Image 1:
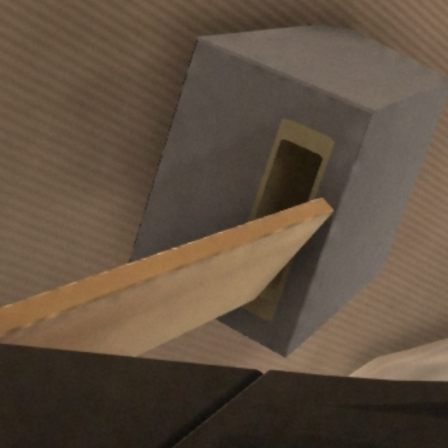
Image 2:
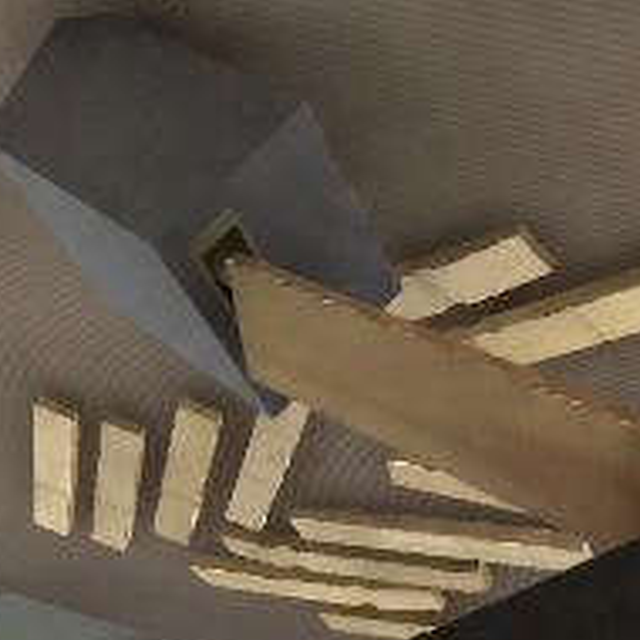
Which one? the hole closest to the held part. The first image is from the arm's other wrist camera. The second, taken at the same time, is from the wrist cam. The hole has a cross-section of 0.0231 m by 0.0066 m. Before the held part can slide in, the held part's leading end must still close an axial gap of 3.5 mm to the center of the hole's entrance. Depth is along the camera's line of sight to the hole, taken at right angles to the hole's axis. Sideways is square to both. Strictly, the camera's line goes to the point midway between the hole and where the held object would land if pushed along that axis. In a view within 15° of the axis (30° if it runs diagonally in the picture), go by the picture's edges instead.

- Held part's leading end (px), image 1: (286, 249)
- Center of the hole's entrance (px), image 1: (277, 221)
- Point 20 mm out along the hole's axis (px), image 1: (212, 257)
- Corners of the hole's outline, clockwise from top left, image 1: (281, 137), (323, 156), (272, 303), (233, 282)
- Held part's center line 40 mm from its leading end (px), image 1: (97, 328)
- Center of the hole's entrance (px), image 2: (254, 297)
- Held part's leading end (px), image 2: (244, 317)
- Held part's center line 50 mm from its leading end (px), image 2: (539, 447)
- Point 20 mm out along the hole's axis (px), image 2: (346, 353)
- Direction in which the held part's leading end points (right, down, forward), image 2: [-0.73, -0.31, 0.61]
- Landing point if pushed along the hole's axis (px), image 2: (229, 307)
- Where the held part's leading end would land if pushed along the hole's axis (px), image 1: (296, 243)
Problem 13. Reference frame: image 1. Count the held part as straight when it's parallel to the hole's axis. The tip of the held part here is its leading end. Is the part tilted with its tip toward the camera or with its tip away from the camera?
It's tilted 4° with its tip toward the camera.
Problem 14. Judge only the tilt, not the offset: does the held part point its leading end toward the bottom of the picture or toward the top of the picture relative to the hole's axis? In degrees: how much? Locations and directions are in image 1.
Down, 5 degrees
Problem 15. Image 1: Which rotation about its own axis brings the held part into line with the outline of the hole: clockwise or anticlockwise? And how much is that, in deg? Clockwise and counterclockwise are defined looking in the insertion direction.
Anticlockwise, 21 degrees
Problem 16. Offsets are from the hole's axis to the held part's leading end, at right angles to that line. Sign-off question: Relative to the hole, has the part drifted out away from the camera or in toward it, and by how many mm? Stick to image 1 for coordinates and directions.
In toward the camera, 1 mm
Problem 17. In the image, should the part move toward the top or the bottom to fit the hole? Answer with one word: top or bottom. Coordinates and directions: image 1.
top
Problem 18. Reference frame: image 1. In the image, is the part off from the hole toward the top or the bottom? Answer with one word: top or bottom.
bottom
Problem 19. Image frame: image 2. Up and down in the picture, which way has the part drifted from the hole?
Down
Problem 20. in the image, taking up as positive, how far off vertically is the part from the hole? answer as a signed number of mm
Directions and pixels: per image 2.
-3 mm
